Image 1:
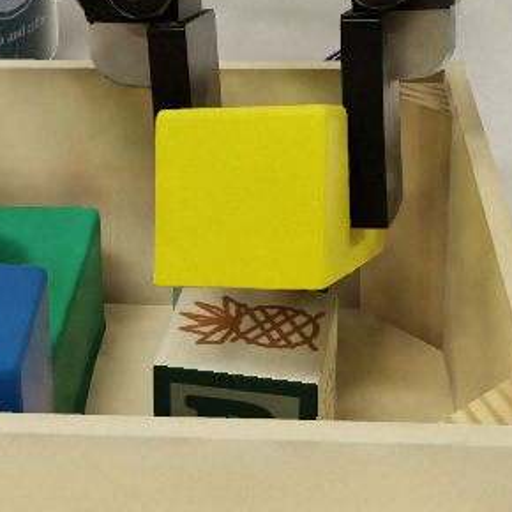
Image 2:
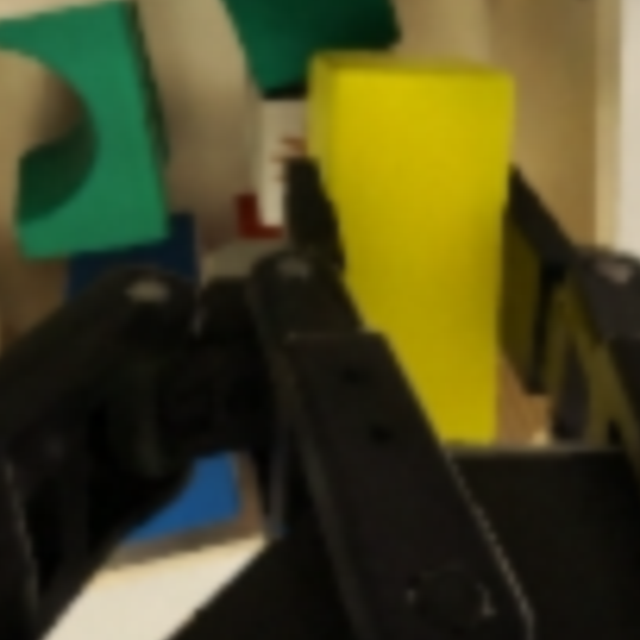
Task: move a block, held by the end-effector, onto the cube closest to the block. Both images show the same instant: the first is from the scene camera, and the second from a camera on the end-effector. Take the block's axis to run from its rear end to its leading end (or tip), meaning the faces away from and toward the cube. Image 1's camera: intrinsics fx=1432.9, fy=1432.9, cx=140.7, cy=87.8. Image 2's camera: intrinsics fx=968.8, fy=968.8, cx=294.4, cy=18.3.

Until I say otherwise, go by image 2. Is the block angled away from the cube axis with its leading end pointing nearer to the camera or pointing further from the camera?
Further

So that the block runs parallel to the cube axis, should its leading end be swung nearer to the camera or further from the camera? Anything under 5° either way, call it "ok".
Nearer

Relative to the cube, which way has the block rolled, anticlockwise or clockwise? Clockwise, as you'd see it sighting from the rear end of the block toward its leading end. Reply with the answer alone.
Clockwise

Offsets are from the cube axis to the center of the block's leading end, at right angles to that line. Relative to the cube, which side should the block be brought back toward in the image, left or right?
Left

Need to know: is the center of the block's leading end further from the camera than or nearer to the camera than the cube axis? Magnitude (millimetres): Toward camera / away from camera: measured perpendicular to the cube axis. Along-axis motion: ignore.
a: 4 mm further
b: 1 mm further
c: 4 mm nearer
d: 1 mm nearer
a

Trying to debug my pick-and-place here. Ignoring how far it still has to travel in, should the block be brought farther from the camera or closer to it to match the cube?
Closer
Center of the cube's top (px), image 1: (248, 326)
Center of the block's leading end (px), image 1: (278, 268)
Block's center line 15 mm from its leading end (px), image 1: (276, 184)
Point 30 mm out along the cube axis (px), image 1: (247, 182)
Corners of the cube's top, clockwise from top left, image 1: (185, 275), (341, 291), (319, 384), (147, 364)
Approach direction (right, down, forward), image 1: [0.04, 0.92, 0.40]
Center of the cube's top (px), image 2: (337, 161)
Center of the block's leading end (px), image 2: (383, 212)
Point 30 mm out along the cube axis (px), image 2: (370, 264)
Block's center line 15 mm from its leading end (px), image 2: (396, 235)
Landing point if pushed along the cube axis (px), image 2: (366, 167)
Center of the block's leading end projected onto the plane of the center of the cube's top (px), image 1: (278, 335)
